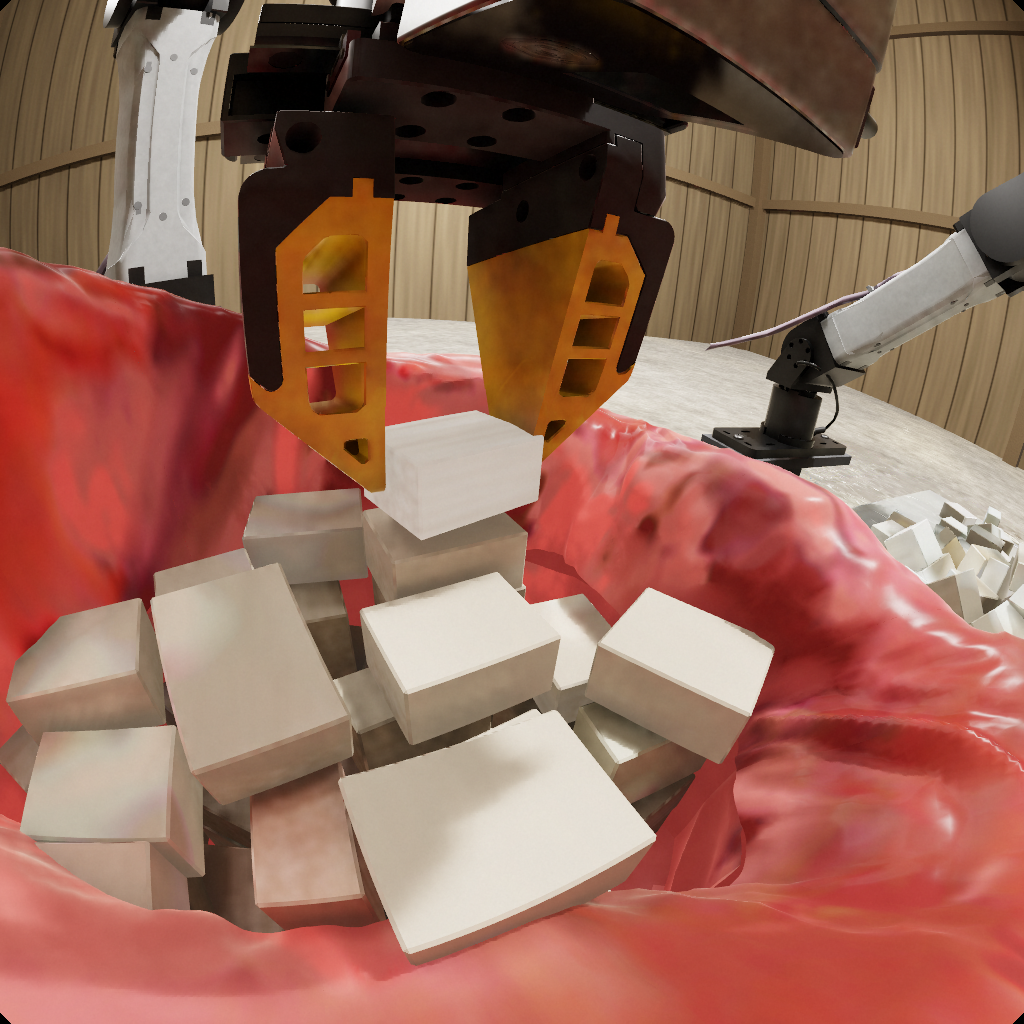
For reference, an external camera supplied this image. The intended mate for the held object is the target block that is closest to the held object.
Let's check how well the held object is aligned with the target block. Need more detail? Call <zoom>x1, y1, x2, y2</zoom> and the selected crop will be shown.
<zoom>270, 360, 610, 700</zoom>
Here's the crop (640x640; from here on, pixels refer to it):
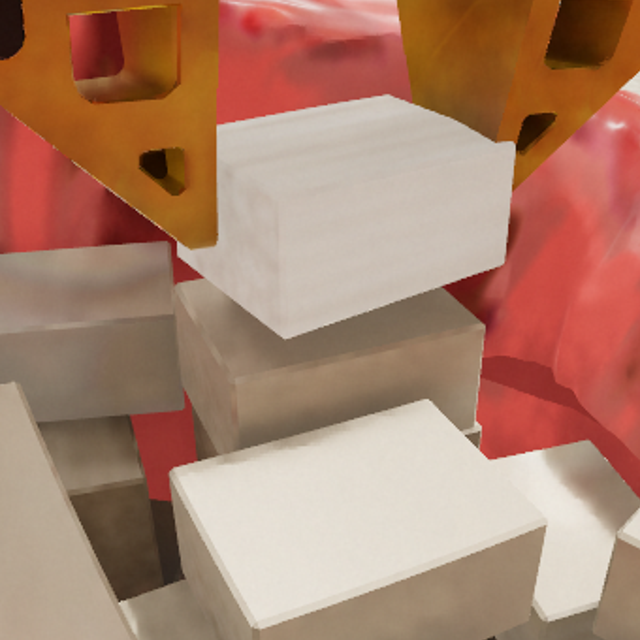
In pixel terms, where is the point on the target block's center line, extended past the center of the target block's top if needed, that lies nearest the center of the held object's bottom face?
(325, 263)
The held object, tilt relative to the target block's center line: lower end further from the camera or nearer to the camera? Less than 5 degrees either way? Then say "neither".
neither
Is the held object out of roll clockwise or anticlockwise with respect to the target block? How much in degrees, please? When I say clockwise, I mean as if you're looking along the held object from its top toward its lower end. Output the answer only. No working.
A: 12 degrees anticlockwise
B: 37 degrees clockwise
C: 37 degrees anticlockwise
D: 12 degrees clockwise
A
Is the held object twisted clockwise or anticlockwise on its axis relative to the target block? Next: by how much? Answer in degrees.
Anticlockwise, 12 degrees
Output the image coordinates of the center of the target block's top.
(324, 302)
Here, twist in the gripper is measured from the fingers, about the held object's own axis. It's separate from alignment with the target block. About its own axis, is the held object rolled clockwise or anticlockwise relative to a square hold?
Anticlockwise
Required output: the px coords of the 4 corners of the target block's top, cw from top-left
(170, 281), (396, 241), (490, 324), (230, 382)
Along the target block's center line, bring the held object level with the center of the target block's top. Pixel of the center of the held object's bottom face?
(340, 301)
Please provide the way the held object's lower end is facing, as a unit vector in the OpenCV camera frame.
[-0.07, 0.89, 0.45]
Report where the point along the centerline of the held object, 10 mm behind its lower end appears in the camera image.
(342, 191)
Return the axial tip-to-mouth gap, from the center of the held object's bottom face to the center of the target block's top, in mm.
5.9 mm
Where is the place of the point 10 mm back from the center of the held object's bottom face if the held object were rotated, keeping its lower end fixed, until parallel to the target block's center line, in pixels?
(342, 192)
